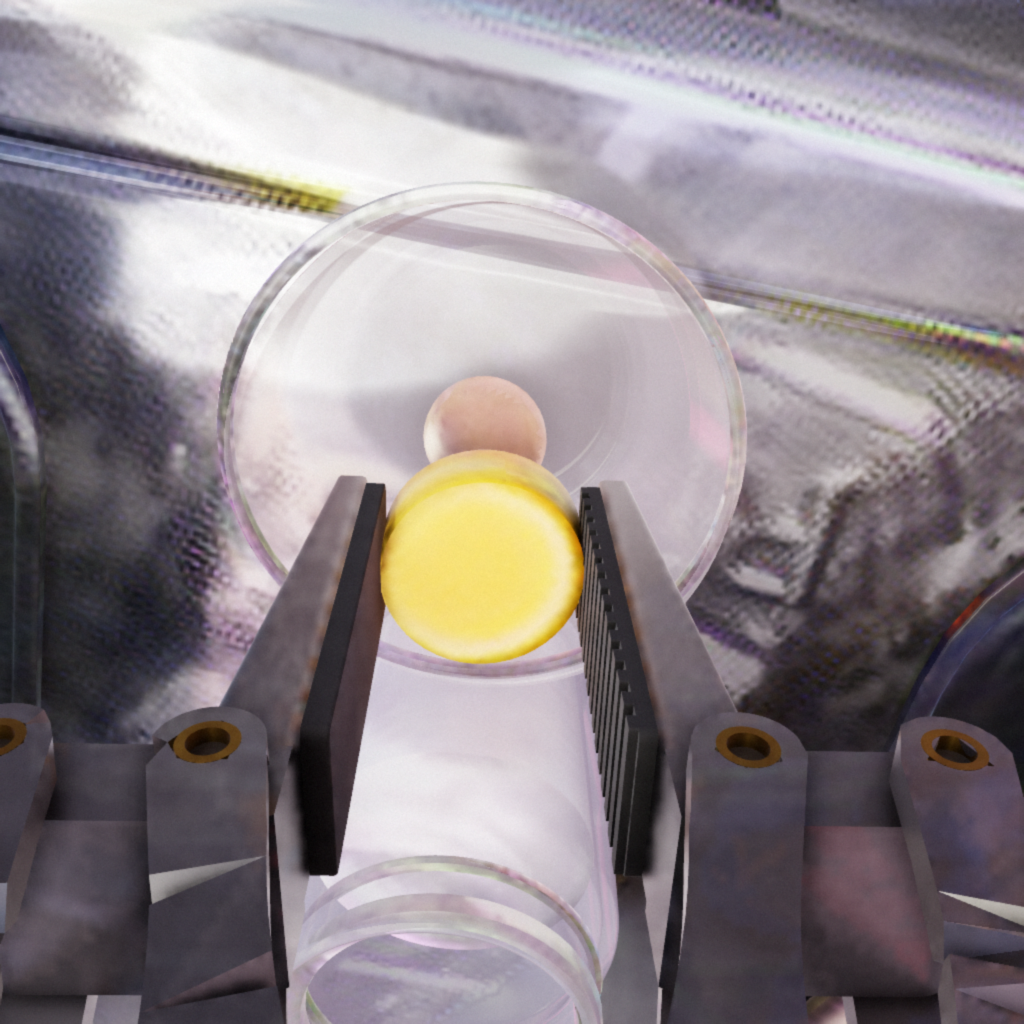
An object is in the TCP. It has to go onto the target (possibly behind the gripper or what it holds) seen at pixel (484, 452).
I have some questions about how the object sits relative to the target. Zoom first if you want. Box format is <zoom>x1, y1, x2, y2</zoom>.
<zoom>270, 340, 630, 700</zoom>
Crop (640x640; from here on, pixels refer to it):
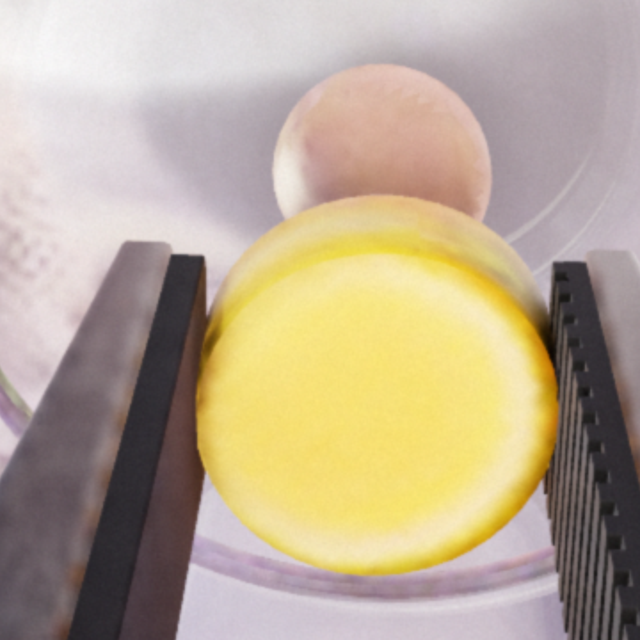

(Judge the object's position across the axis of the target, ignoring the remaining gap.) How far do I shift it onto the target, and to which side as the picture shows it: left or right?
2 mm to the left

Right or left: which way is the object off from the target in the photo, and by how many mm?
Right, 2 mm

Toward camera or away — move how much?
2 mm toward the camera.

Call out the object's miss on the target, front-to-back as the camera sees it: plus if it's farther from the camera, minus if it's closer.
+2 mm

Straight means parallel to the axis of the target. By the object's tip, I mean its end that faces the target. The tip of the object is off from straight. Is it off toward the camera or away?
away
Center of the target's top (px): [380, 199]
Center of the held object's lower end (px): [378, 351]
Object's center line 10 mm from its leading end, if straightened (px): [371, 402]
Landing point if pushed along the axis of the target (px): [395, 220]
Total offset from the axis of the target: 3 mm
